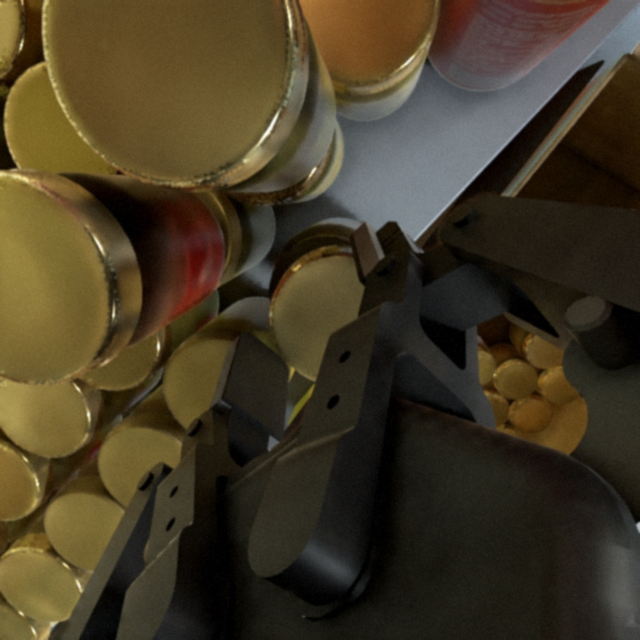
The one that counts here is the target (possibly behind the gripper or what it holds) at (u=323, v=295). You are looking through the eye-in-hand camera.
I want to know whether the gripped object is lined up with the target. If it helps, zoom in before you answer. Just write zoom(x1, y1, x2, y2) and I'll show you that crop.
zoom(210, 150, 480, 420)
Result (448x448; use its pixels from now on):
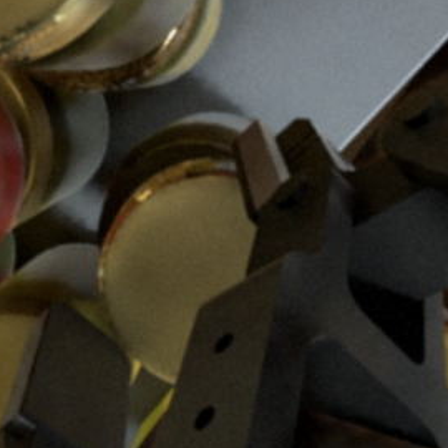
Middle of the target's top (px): (188, 240)
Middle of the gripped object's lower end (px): (218, 272)
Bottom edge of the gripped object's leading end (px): (217, 377)
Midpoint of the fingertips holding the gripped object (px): (176, 265)
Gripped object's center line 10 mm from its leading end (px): (213, 288)
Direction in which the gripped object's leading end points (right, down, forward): [0.15, -0.34, 0.93]
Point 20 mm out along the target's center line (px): (176, 262)
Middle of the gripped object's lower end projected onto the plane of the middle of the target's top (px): (222, 261)
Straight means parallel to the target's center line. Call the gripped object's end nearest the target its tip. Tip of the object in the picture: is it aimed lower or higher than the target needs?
higher
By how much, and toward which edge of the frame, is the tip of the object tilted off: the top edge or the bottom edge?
4° toward the top edge
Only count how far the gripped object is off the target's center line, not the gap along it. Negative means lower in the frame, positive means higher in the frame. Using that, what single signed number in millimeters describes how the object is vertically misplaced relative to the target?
-4.8 mm
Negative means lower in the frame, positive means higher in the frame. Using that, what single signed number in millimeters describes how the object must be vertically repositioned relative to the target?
+4.8 mm
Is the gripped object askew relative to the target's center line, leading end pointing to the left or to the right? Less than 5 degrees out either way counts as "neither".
neither
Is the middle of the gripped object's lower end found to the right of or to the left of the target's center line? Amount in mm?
Right, 8.0 mm
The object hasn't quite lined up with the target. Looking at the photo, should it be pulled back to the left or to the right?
It should be pulled back to the left.
